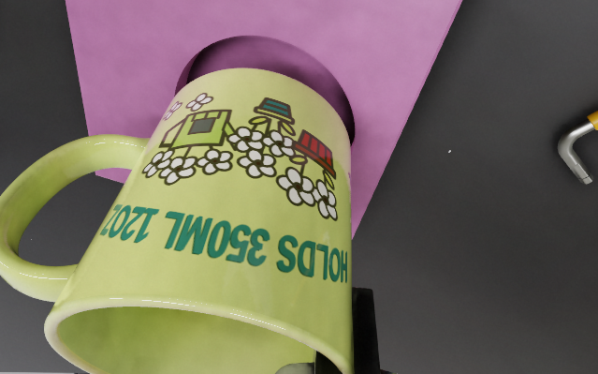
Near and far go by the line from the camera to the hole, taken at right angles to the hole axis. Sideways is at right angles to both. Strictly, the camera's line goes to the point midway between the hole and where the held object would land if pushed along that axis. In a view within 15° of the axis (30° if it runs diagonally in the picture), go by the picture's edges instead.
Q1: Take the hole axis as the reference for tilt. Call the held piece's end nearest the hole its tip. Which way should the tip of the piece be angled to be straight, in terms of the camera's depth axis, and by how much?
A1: Away from the camera, 5°

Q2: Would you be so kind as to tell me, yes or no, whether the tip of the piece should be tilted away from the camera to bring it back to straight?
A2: Yes

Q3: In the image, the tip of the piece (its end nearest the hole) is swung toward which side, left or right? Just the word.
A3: left

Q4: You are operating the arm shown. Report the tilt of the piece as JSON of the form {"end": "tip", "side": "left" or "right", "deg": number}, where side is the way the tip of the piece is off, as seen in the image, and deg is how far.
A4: {"end": "tip", "side": "left", "deg": 9}

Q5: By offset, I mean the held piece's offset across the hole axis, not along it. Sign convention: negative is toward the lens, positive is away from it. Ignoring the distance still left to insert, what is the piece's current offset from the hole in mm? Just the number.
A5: 5.3

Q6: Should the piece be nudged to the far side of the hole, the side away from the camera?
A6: No

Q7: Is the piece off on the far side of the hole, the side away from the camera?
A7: Yes

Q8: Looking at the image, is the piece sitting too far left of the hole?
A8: No
